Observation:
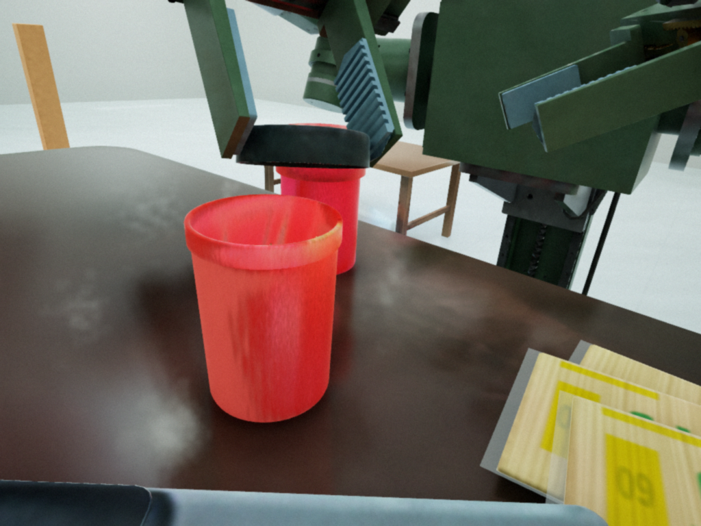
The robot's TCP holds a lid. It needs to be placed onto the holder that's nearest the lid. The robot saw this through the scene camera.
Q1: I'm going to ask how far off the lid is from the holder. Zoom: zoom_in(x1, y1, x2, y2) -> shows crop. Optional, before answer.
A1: zoom_in(60, 20, 430, 390)
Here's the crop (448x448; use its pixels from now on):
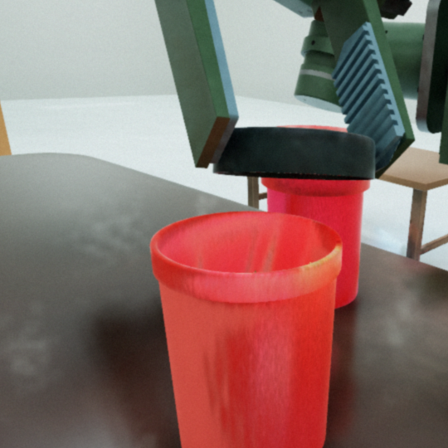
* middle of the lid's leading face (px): [295, 176]
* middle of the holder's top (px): [249, 237]
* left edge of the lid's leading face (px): [213, 173]
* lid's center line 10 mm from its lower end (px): [295, 145]
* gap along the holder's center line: 8.4 mm
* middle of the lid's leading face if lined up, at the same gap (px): [248, 207]
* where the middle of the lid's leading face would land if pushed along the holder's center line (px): [294, 201]
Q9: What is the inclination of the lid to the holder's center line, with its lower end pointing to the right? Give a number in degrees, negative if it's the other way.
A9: -1
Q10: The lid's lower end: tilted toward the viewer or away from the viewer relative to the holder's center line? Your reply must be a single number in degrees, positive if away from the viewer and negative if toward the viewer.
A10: -15
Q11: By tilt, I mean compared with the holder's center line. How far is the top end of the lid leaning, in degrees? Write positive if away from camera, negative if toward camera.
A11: +15°
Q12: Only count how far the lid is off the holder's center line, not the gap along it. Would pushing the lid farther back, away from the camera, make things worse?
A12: Yes
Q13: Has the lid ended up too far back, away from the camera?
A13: Yes
